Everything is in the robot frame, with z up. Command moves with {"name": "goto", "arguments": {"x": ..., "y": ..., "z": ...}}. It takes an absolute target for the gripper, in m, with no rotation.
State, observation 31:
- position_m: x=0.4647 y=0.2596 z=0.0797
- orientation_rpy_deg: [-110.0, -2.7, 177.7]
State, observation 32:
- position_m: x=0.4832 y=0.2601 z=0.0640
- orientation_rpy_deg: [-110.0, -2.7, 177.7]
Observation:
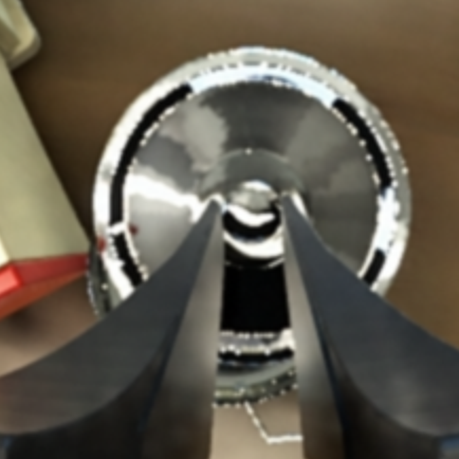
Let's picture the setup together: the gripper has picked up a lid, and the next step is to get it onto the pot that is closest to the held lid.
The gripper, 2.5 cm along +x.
{"name": "goto", "arguments": {"x": 0.5082, "y": 0.2601, "z": 0.0640}}
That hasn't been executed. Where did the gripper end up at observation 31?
x=0.4647 y=0.2596 z=0.0797
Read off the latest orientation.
[-110.0, -2.7, 177.7]
